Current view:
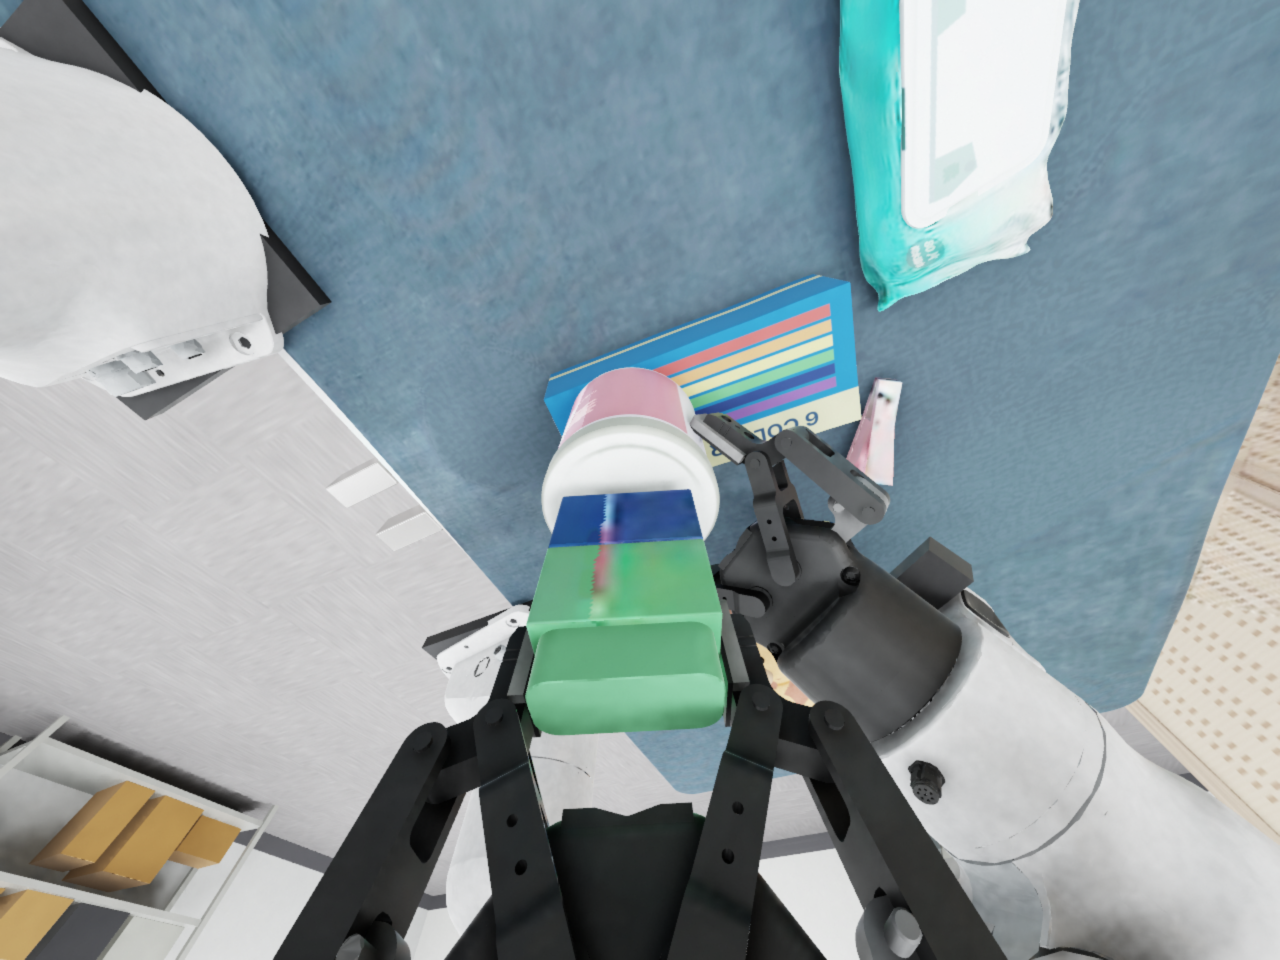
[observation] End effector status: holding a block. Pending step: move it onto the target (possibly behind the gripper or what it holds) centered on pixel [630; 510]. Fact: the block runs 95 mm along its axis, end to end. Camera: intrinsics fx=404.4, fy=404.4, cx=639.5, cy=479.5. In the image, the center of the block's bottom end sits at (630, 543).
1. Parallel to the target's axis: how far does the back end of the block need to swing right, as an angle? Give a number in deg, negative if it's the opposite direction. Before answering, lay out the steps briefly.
Leading end at (630, 543)
50 mm back along its center line: (630, 621)
If it were straight, that would be at (628, 626)
The difference has a component of 2.1 px right
At about 2.49 px/mm, that's 2.1 / 2.49 = 0.8 mm
Its back end leans asin(0.8 / 50) = 1° that way, so its leading end points left
Final answer: -1
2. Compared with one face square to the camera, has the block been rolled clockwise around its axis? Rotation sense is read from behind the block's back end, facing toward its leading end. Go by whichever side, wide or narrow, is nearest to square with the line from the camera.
no
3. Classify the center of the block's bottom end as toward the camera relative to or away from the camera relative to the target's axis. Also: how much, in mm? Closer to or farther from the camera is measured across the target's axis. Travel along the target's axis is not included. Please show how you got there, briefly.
Leading end at (630, 543), target at (630, 510)
Gap along the axis ≈ 15.5 mm
Pushed straight on, it lands at (631, 524)
Its miss has a component of 13.5 px away from the camera
Scale that way ≈ 1.48 px/mm
Offset = 13.5 / 1.48 = 9.1 mm
Final answer: away, 9.1 mm
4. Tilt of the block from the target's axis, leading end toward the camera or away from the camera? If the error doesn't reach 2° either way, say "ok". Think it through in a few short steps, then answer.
Leading end at (630, 543)
50 mm back along its center line: (630, 621)
If it were straight, that would be at (628, 626)
The difference has a component of 4.9 px toward the camera
At about 1.62 px/mm, that's 4.9 / 1.62 = 3.0 mm
Its back end leans asin(3.0 / 50) = 3° that way, so its leading end points away from the camera
Final answer: away
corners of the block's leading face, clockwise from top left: (562, 495), (691, 487), (690, 584), (578, 590)
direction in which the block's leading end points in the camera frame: [-0.02, -0.49, 0.87]
